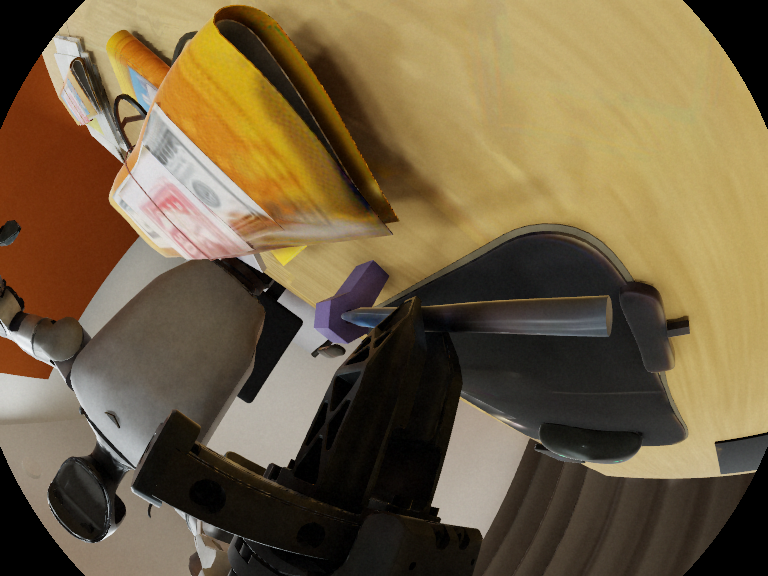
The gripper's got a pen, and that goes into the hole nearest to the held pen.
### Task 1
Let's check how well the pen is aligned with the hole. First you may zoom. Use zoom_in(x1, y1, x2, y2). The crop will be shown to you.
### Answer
zoom_in(280, 260, 380, 360)
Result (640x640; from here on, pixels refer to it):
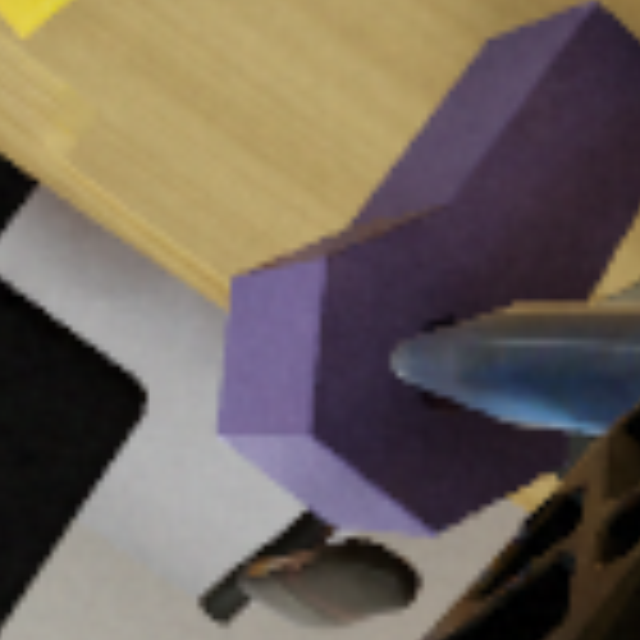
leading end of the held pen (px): (411, 360)
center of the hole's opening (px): (450, 365)
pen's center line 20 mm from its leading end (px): (516, 362)
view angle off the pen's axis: 25.8°
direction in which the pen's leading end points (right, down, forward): [-0.55, 0.08, 0.83]
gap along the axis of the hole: 2 mm
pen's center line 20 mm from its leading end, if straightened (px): (522, 350)
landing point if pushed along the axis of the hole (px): (403, 361)
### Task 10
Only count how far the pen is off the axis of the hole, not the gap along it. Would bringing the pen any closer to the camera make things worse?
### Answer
Yes
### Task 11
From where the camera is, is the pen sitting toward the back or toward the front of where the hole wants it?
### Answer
front
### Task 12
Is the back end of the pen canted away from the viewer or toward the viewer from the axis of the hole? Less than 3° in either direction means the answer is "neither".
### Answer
neither
